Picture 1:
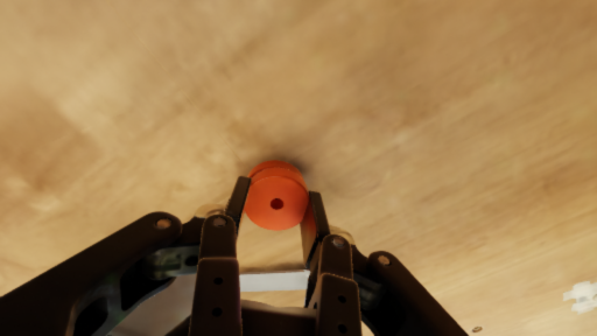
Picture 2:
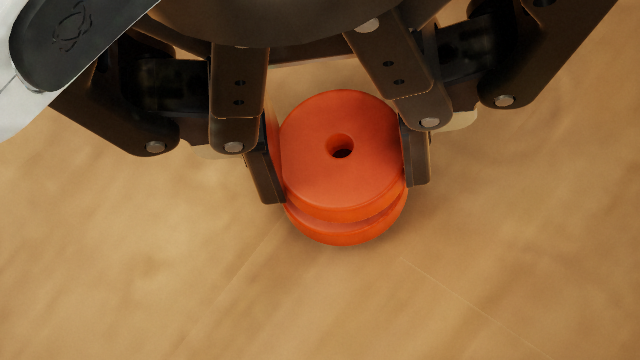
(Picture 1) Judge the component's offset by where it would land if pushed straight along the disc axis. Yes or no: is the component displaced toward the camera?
Yes
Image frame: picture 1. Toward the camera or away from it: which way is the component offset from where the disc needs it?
Toward
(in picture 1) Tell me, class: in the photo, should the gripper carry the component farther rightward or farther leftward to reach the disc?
It should carry it farther leftward.
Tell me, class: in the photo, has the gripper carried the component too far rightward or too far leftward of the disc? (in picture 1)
It has carried it too far rightward.
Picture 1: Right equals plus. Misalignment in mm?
2 mm
